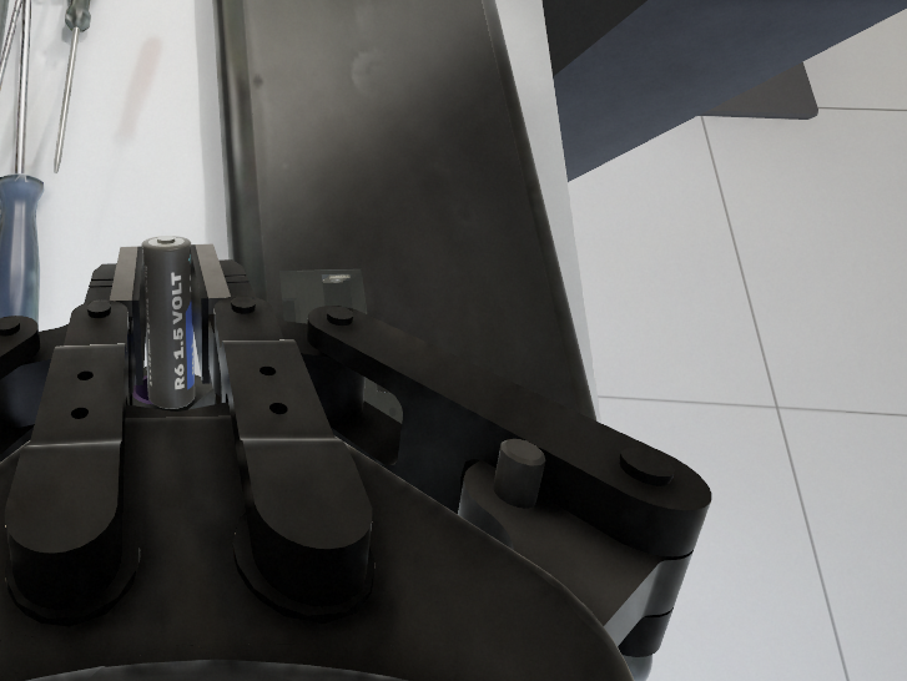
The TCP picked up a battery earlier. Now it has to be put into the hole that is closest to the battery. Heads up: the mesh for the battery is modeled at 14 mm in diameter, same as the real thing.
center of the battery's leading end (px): (171, 397)
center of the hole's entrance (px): (159, 388)
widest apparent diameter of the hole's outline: 48 px
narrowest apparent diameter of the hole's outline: 25 px
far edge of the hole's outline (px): (159, 376)
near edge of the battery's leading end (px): (172, 410)
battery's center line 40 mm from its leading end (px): (167, 270)
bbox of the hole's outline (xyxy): [135, 376, 183, 401]
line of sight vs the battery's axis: 59°
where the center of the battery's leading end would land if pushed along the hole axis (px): (171, 400)

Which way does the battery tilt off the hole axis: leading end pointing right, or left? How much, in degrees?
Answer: 0°

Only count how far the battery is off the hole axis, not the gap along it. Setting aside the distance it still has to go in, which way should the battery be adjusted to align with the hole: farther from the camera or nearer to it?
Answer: Farther

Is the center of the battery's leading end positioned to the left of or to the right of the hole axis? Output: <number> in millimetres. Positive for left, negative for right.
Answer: -3.7

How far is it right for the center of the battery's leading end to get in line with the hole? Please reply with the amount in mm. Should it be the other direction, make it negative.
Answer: -3.7
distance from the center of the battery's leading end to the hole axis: 7.8 mm
